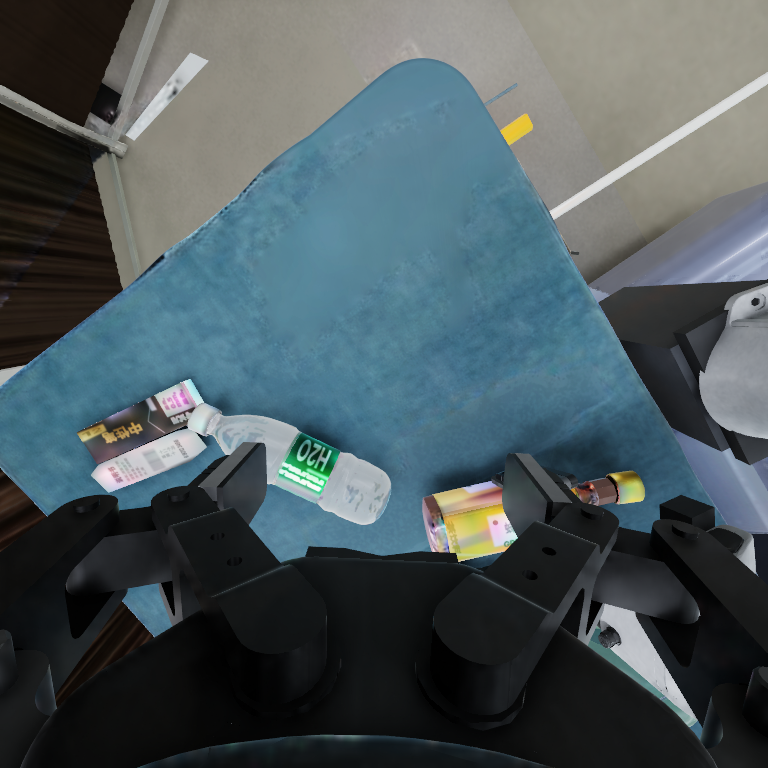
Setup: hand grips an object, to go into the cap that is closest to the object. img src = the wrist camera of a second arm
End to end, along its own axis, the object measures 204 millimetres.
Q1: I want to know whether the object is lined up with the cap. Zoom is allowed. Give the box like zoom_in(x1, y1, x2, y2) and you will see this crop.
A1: zoom_in(550, 440, 650, 540)
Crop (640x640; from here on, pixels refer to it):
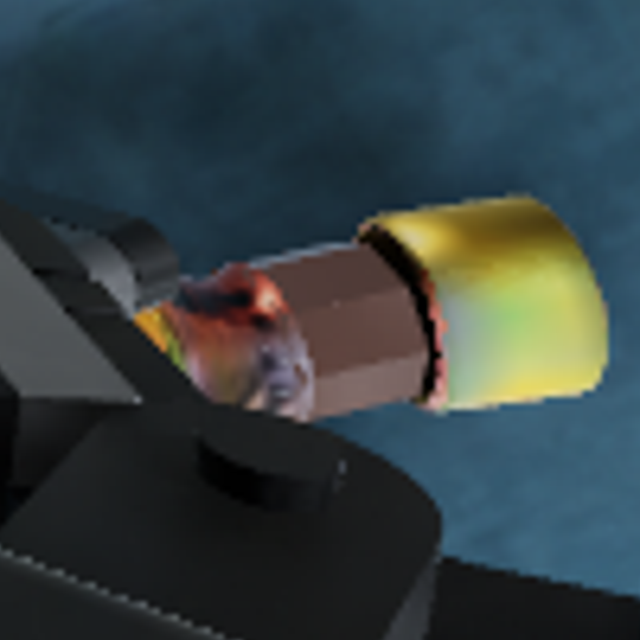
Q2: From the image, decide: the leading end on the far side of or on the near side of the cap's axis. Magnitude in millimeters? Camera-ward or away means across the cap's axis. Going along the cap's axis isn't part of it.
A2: Can't tell exactly from this view: probably between 7.0 mm to the near side and 5.0 mm to the far side. A closer look or another angle would help.
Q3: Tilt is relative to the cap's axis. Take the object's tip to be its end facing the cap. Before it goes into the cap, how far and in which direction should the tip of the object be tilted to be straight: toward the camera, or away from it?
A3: 7° toward the camera
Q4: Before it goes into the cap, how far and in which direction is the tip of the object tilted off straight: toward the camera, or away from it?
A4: 7° away from the camera
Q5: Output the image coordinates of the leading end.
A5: (375, 318)
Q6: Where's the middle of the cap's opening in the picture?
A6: (394, 314)
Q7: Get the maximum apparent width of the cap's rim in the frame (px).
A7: 179 px
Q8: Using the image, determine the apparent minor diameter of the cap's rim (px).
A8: 68 px
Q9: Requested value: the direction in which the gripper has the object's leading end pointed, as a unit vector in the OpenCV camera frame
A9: [0.98, -0.20, 0.06]
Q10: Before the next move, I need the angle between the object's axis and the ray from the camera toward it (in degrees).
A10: 62°
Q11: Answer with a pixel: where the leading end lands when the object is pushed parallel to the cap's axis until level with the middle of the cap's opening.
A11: (399, 314)
